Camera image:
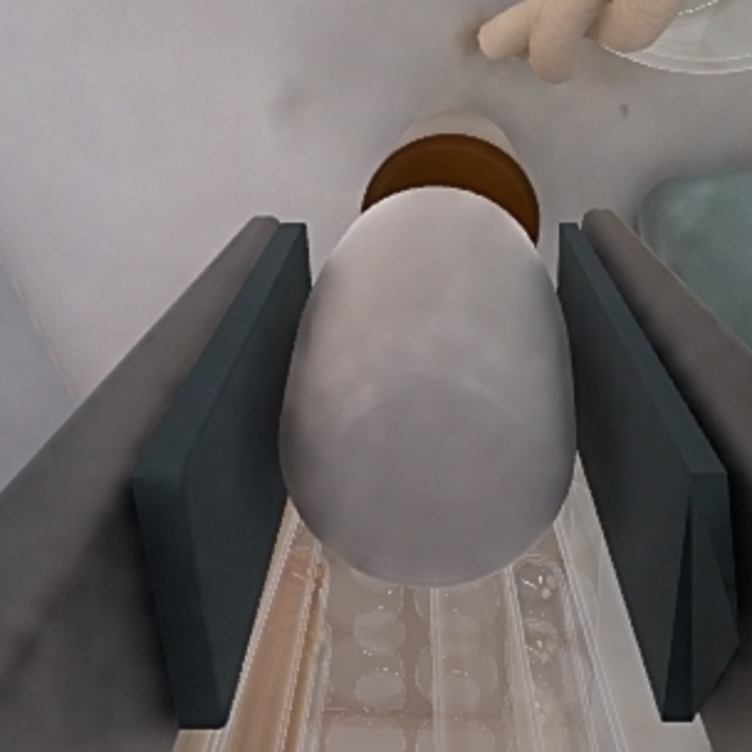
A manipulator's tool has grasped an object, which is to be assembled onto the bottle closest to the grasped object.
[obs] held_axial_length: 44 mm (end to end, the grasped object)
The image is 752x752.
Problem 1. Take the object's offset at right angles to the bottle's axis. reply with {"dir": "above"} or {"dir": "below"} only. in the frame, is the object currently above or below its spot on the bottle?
{"dir": "below"}
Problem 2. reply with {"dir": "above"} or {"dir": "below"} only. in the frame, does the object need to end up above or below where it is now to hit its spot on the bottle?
{"dir": "above"}
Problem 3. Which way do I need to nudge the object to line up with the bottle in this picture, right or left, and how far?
Right, 1.9 mm
